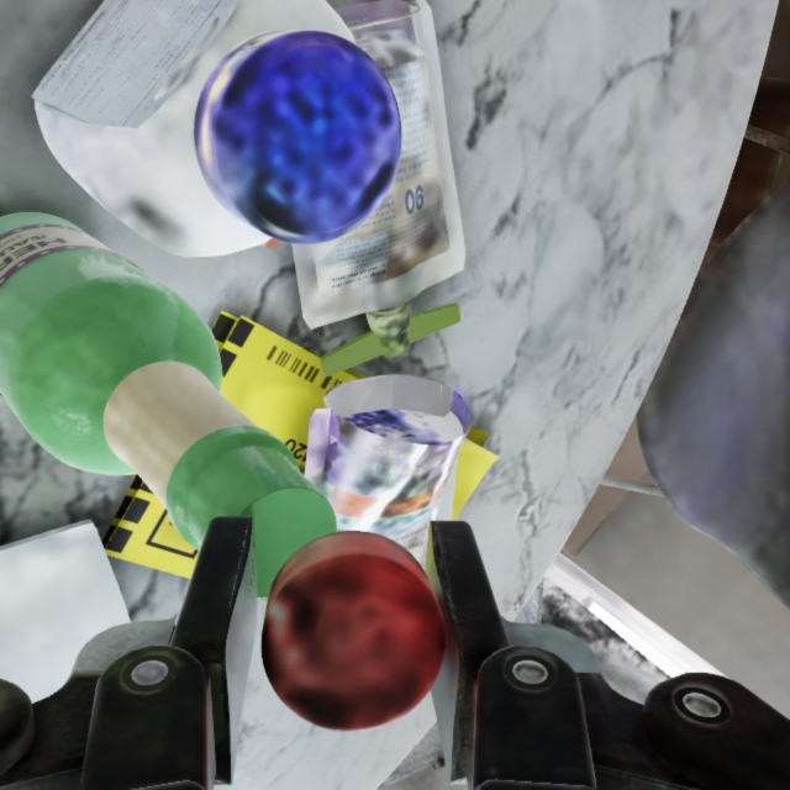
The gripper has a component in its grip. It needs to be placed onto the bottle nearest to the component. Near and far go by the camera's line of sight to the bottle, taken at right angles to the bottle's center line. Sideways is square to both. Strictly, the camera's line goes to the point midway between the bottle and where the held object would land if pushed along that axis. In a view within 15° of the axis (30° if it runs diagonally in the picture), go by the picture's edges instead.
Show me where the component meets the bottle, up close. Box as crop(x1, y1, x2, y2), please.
crop(130, 380, 480, 730)
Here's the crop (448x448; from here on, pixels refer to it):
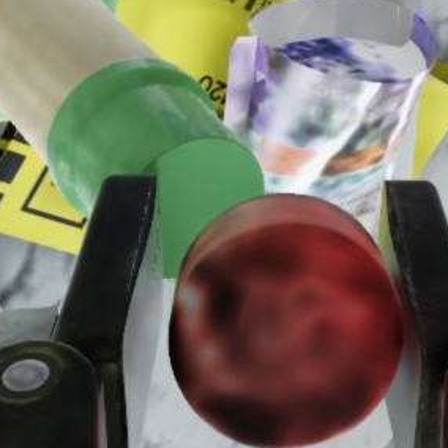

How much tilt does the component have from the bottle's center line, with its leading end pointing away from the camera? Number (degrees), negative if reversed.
28.1

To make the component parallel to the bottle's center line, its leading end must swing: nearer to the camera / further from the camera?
Nearer

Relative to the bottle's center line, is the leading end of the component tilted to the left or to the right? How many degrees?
11.2 degrees right

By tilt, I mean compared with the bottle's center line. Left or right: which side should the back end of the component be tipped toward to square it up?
Right

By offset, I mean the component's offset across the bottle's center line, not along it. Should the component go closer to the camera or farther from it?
Farther

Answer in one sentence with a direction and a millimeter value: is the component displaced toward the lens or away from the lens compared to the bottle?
It is displaced 3 mm toward the lens.

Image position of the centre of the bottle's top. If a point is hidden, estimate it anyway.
[195, 210]

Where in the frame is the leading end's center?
[282, 297]

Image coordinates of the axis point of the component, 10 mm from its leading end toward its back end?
[288, 332]

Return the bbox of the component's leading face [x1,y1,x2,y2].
[174, 192, 388, 400]

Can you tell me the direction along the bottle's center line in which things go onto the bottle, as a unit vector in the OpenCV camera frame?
[-0.52, -0.36, 0.78]

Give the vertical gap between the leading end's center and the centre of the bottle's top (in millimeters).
25

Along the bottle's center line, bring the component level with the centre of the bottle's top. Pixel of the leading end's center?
[191, 191]

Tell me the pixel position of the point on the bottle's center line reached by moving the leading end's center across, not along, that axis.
[286, 318]
